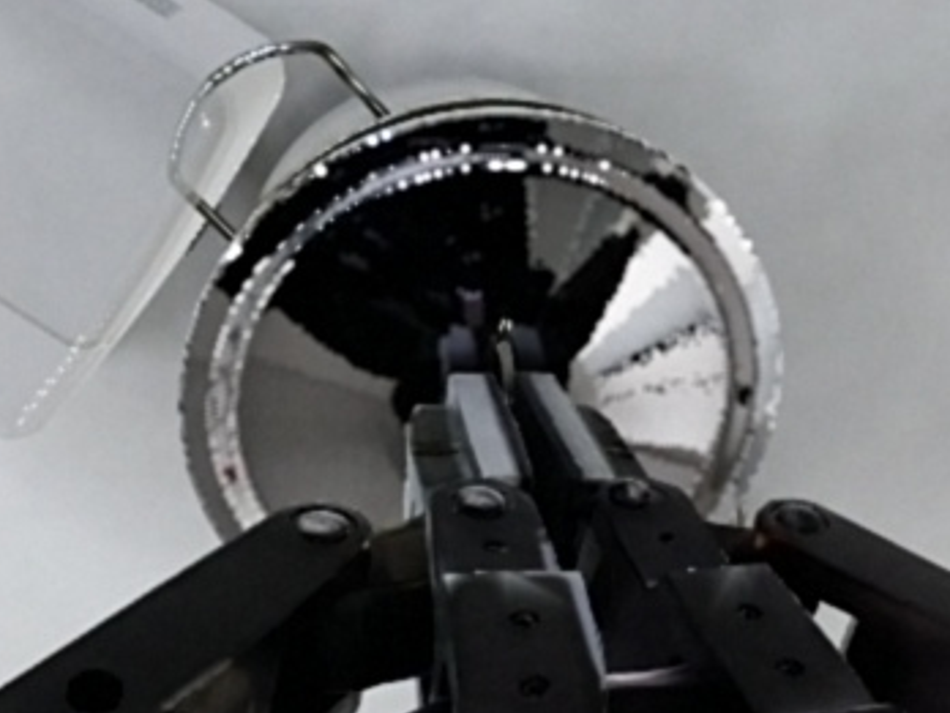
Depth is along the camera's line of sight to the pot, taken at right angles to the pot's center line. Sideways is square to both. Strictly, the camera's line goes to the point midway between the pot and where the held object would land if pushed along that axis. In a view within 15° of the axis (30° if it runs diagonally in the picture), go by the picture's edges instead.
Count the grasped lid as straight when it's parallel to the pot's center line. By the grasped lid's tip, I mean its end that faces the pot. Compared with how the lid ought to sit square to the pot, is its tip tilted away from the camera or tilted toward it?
Toward it
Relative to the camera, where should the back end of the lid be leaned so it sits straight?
Toward the camera
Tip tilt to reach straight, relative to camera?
4° away from the camera.
